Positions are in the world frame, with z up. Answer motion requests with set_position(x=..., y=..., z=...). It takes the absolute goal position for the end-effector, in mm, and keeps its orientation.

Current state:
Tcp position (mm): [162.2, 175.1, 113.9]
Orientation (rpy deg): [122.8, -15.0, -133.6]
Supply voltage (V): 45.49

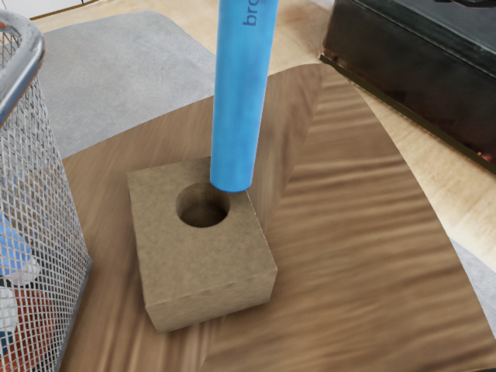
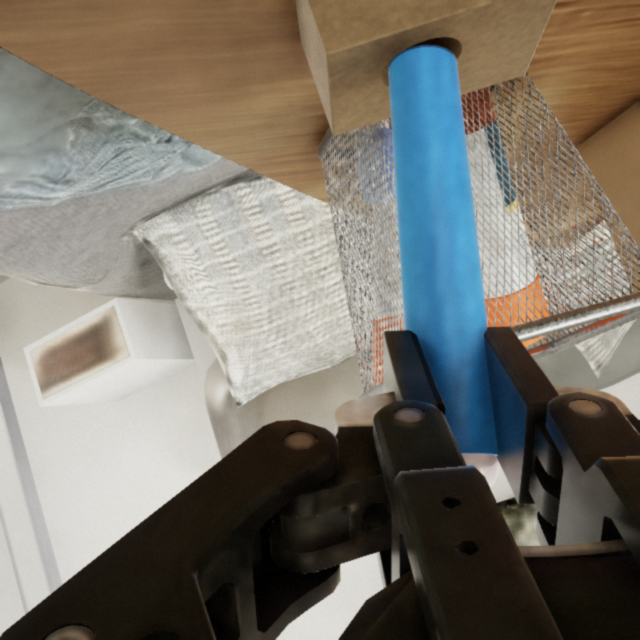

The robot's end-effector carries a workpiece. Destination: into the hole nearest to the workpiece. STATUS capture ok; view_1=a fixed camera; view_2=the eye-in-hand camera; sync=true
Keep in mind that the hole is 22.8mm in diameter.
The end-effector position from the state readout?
[162.2, 175.1, 113.9]
